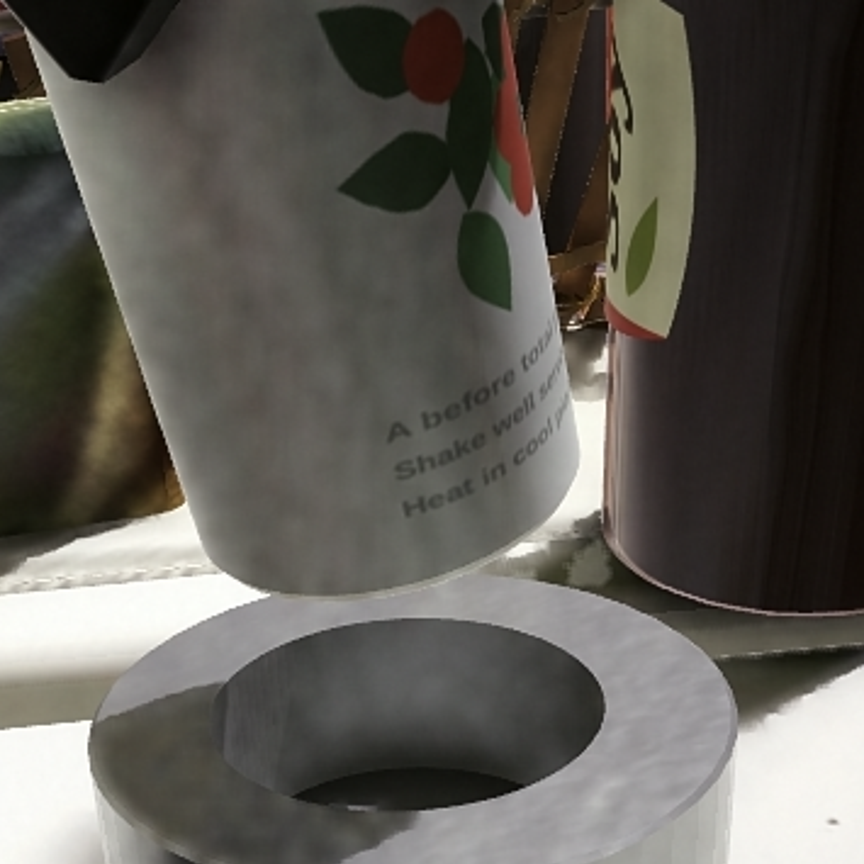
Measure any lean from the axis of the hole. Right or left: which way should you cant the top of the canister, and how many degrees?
Right, 10 degrees
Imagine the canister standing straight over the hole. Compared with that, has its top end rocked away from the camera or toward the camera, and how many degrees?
Toward the camera, 7 degrees.
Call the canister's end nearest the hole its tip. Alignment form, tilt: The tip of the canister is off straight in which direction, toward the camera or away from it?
The tip is off straight by 7° away from the camera.
